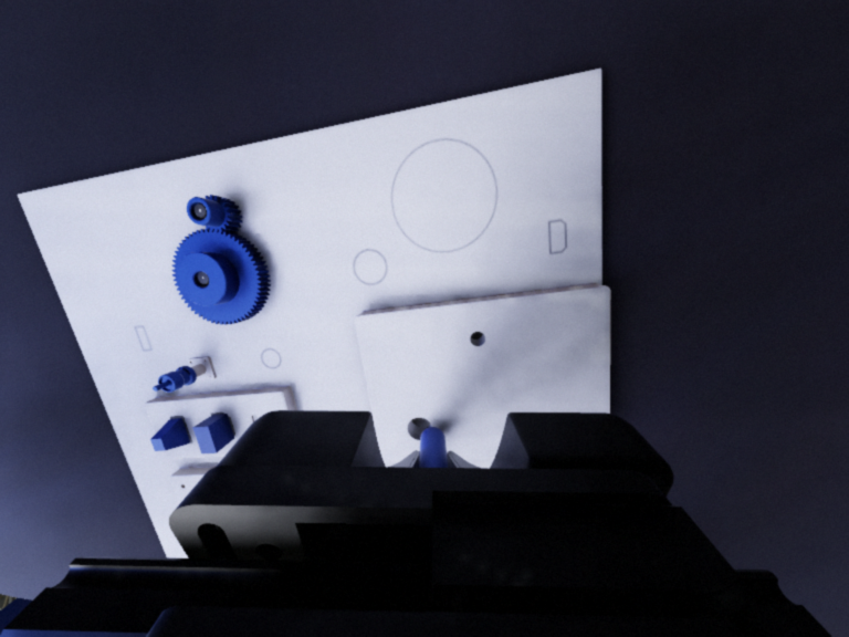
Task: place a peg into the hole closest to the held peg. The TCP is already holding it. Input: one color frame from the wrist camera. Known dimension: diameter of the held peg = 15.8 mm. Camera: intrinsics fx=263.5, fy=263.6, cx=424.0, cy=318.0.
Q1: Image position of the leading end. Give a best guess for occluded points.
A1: (432, 438)
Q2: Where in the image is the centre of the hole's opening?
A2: (420, 429)
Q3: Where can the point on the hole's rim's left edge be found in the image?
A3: (407, 426)
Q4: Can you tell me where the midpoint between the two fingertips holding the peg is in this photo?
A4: (432, 457)
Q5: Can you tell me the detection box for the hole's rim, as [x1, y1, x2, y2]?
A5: [407, 417, 432, 440]
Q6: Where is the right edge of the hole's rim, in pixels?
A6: (432, 431)
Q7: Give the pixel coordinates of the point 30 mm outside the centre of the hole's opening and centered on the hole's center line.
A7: (413, 462)
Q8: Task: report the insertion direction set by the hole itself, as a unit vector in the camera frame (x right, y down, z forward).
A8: [0.10, -0.21, 0.97]
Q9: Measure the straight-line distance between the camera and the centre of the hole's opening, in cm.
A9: 19.1 cm
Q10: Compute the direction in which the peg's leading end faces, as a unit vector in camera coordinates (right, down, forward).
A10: [0.02, -0.05, 1.00]
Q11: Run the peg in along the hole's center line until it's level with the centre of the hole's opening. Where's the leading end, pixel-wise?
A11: (433, 432)
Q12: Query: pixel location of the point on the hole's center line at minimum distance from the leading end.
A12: (418, 435)
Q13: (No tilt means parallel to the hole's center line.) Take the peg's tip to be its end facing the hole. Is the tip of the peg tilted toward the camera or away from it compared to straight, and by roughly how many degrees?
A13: Away from the camera, 10.0°
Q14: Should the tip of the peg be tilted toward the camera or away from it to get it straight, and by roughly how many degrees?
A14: Toward the camera, 10.0°
